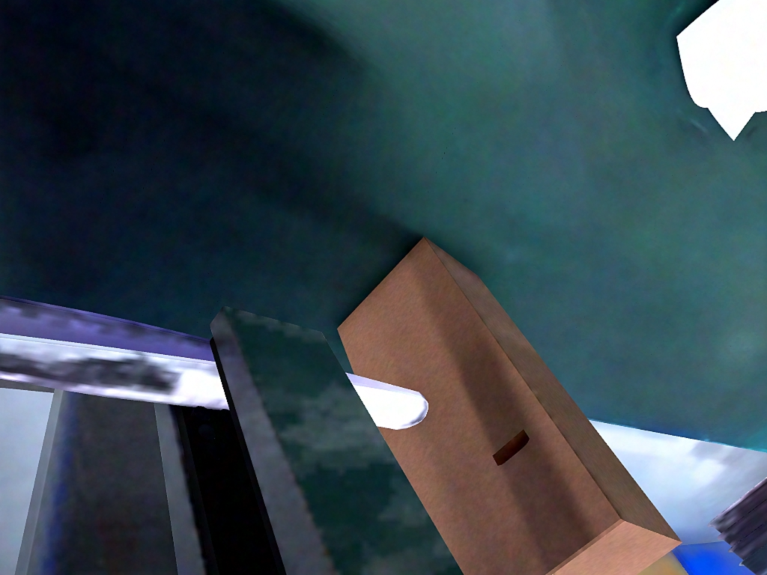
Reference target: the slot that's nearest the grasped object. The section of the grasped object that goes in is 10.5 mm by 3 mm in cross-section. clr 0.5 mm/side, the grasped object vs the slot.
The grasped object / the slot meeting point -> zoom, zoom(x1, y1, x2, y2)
zoom(340, 330, 570, 560)
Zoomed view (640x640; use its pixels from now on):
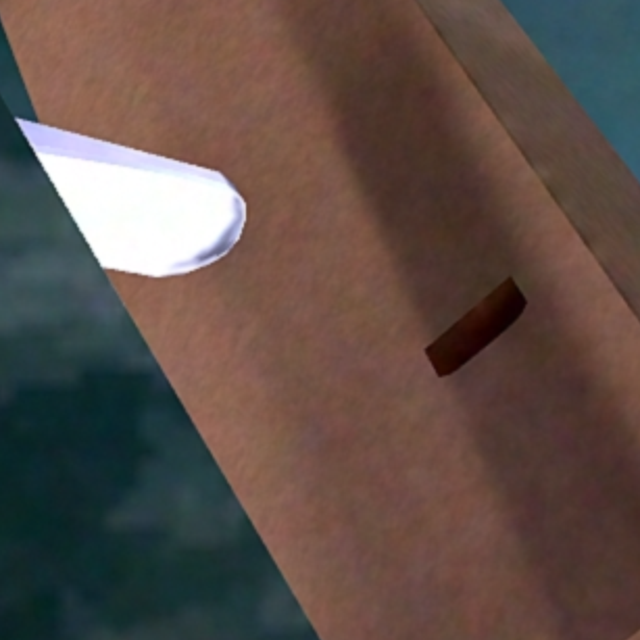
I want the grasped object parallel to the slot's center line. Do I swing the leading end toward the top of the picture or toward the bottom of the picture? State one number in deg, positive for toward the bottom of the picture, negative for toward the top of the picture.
8
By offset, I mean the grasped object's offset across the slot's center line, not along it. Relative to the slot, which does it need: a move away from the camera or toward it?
toward
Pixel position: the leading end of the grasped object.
(226, 234)
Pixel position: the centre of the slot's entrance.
(476, 329)
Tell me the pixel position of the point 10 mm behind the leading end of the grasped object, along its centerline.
(142, 218)
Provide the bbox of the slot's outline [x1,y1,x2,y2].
[426, 275, 524, 377]
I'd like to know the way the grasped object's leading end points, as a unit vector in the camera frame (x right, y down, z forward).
[0.72, 0.27, 0.64]
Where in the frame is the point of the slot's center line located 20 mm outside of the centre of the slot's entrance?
(349, 274)
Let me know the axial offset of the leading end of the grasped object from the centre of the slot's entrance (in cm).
2.98
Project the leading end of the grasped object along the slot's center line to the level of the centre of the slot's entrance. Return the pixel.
(424, 319)
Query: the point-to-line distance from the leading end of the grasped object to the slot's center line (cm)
0.59
